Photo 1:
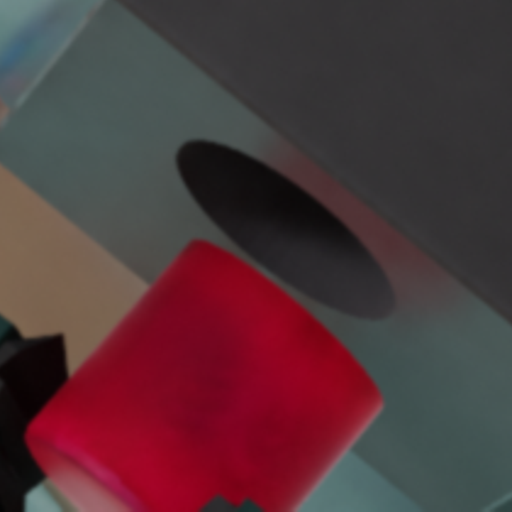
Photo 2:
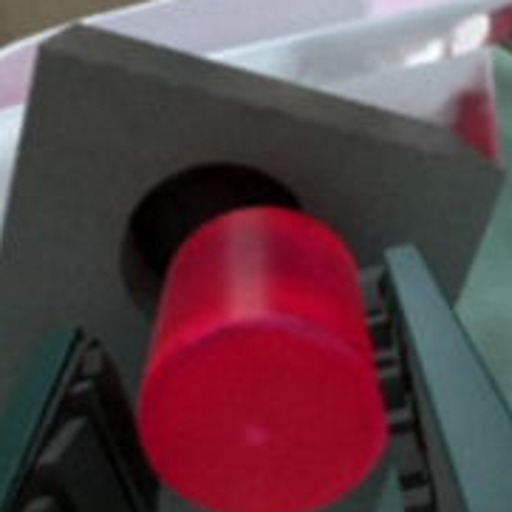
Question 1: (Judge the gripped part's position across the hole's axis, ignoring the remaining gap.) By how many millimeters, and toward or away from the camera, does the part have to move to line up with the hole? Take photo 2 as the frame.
3.1 mm toward the camera.

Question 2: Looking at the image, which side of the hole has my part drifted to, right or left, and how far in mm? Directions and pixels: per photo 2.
Right, 5.9 mm

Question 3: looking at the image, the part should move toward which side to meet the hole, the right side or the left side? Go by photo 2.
the left side

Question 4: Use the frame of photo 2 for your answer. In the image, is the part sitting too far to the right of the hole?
Yes

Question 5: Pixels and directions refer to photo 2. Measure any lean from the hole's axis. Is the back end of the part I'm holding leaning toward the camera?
No.

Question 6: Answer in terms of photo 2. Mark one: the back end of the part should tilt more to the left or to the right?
right

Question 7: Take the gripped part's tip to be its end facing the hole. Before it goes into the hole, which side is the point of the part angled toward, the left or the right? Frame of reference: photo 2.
It's angled toward the right.

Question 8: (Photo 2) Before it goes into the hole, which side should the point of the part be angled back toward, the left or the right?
It should be angled back toward the left.
